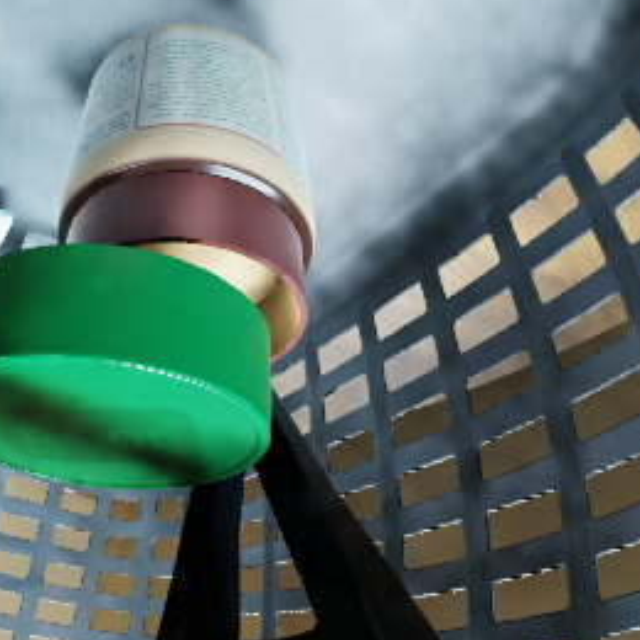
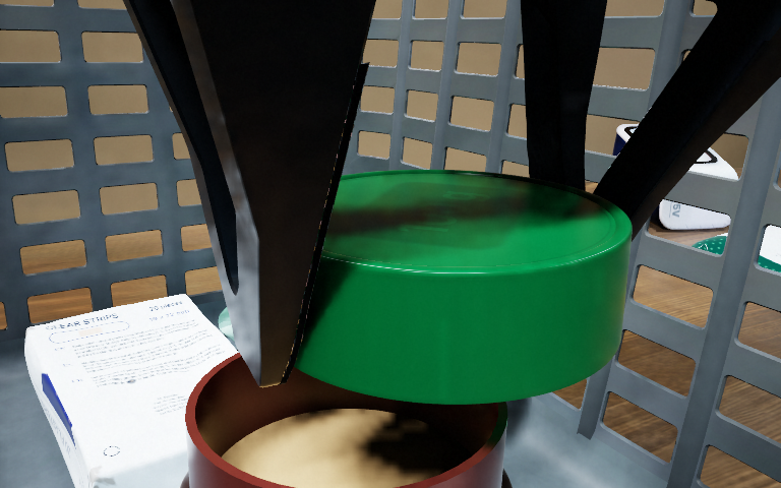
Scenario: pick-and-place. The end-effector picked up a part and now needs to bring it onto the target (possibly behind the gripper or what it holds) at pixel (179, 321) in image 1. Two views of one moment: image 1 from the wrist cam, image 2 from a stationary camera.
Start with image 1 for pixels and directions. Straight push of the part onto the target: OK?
No. Shift the part 15.6 mm to the right and 9.5 mm away from the viewer. Then guide it straight on.
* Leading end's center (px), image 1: [104, 348]
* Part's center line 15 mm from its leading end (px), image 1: [96, 415]
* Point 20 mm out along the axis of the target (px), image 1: [173, 399]
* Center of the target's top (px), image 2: [348, 395]
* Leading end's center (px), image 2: [437, 309]
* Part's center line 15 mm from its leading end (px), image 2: [440, 235]
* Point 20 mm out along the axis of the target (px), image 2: [350, 296]
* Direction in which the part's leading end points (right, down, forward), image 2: [-0.01, 0.95, 0.32]
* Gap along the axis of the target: 14.7 mm
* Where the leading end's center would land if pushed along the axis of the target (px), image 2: [434, 377]
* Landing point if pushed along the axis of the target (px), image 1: [113, 290]
